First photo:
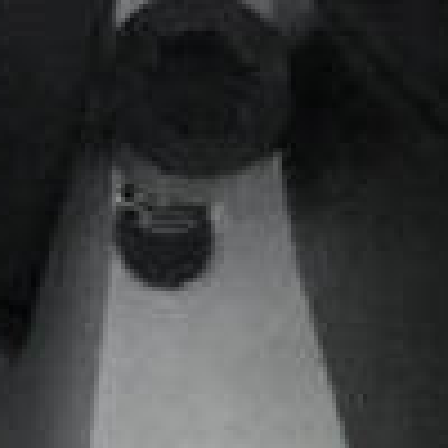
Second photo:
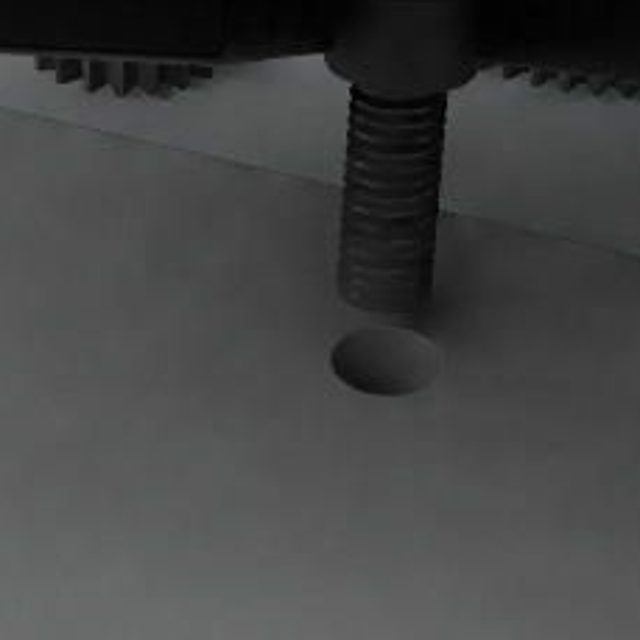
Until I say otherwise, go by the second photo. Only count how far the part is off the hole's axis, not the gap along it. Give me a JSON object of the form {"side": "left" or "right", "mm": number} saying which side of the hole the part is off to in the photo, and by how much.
{"side": "left", "mm": 0.6}
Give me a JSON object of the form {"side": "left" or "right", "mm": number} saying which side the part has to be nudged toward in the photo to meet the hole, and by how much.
{"side": "right", "mm": 0.6}
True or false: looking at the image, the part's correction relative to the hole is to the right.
True
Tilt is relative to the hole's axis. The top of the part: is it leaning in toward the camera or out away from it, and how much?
Out away from the camera, 9 degrees
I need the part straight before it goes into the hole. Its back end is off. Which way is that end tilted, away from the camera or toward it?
Away from the camera.
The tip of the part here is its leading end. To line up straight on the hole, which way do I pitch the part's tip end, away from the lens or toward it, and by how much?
Away from the lens, 9°
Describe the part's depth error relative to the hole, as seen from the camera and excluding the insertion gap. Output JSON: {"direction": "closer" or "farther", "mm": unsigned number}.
{"direction": "farther", "mm": 3.4}
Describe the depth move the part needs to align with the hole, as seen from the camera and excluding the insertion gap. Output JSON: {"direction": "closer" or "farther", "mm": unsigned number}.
{"direction": "closer", "mm": 3.4}
